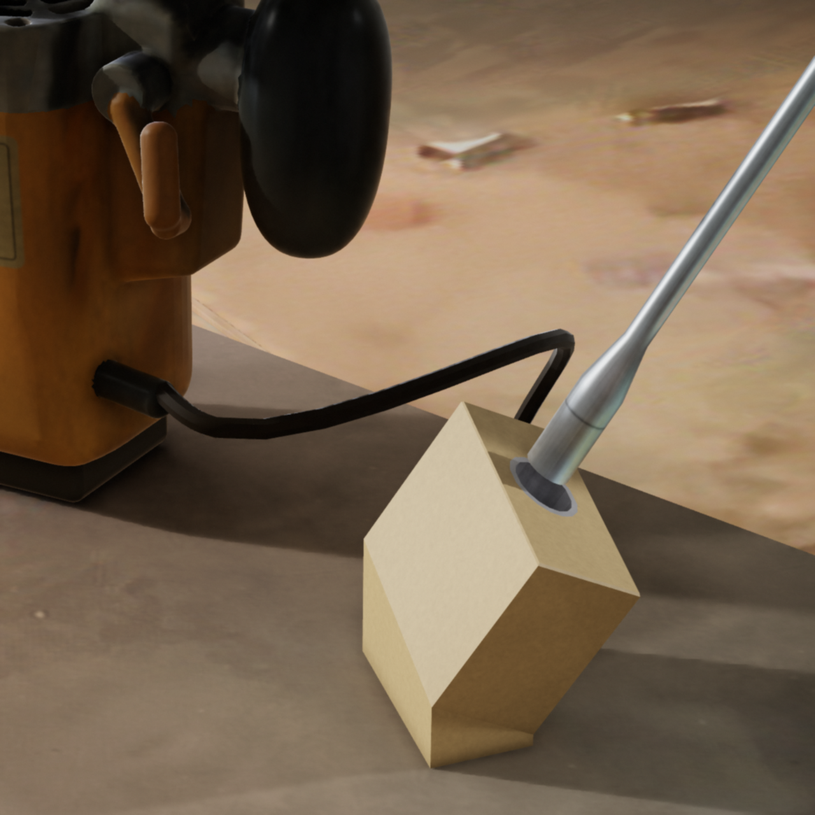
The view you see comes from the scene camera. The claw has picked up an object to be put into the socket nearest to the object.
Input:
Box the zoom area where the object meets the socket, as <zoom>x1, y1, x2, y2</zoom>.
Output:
<zoom>440, 300, 680, 540</zoom>
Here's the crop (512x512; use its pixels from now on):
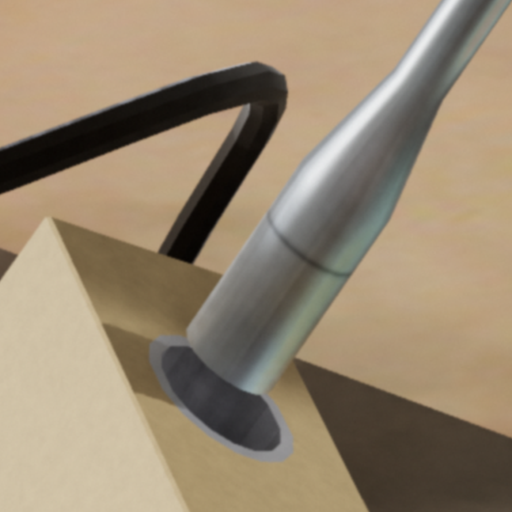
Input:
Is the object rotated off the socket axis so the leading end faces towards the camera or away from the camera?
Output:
Towards
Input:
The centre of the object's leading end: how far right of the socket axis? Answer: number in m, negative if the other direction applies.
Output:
-0.002
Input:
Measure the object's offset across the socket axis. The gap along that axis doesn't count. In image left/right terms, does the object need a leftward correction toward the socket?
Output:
No
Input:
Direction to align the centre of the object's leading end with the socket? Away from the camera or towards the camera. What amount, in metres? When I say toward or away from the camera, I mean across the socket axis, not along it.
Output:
0.001 m towards
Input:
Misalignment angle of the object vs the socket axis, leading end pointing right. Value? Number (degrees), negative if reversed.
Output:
3
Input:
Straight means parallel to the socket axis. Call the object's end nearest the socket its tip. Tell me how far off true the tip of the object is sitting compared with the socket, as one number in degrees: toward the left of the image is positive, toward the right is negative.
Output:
-3°
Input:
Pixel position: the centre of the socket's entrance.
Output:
(221, 398)
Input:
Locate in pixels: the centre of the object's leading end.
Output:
(228, 360)
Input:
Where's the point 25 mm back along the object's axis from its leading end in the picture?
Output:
(325, 214)
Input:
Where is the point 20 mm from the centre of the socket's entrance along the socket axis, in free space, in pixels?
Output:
(301, 289)
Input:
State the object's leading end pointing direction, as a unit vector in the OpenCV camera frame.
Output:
[-0.50, 0.79, 0.37]
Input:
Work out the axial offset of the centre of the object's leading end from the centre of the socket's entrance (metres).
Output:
0.005
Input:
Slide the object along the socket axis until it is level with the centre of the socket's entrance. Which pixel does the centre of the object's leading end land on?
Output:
(209, 386)
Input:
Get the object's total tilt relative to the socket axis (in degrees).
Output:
4
